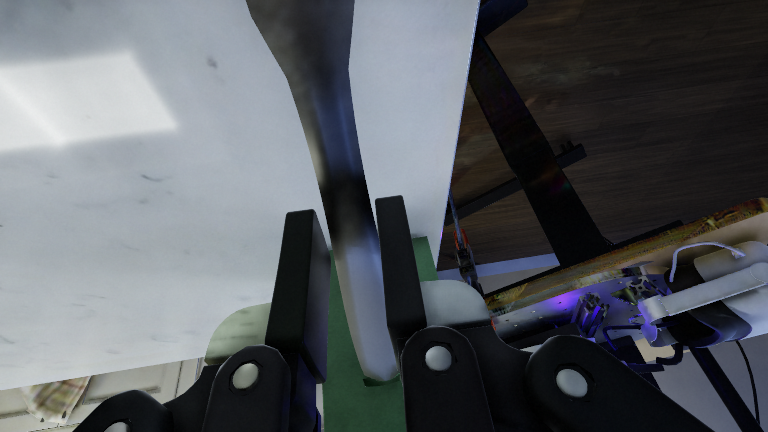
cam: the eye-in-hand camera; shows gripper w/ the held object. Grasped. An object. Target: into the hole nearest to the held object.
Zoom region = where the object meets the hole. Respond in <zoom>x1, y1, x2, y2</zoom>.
<zoom>310, 250, 480, 420</zoom>
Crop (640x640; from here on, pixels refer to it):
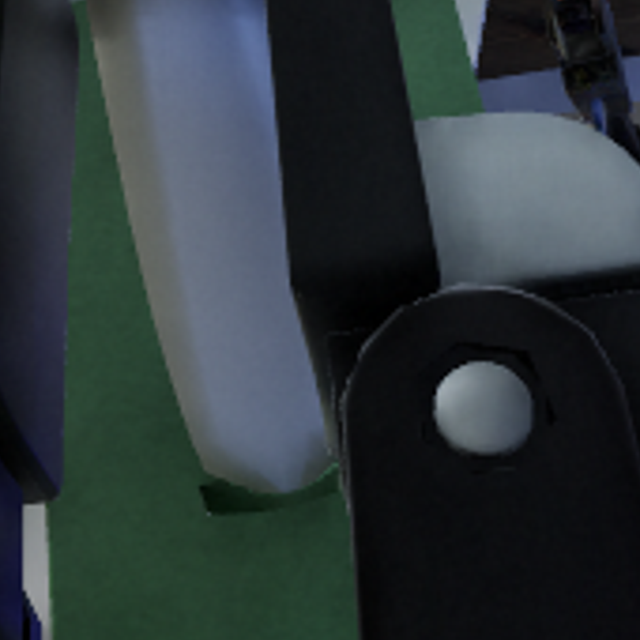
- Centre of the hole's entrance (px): (271, 491)
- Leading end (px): (284, 481)
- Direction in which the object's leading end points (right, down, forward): [0.12, 0.79, 0.60]
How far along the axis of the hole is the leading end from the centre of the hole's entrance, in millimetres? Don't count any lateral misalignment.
Hard to tell from nearly end-on: roughly 22 to 41 mm. A side view would help.
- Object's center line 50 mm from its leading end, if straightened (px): (264, 337)
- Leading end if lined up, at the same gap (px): (261, 440)
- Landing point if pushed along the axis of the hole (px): (291, 528)
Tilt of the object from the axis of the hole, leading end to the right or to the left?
Right
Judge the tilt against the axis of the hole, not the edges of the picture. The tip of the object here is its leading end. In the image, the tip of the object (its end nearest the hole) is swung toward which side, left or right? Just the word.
right
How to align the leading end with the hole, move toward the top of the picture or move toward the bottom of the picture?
Up
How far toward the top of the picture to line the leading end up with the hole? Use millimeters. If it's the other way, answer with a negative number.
+4.2
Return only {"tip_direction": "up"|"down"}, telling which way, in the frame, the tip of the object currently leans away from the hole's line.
{"tip_direction": "down"}
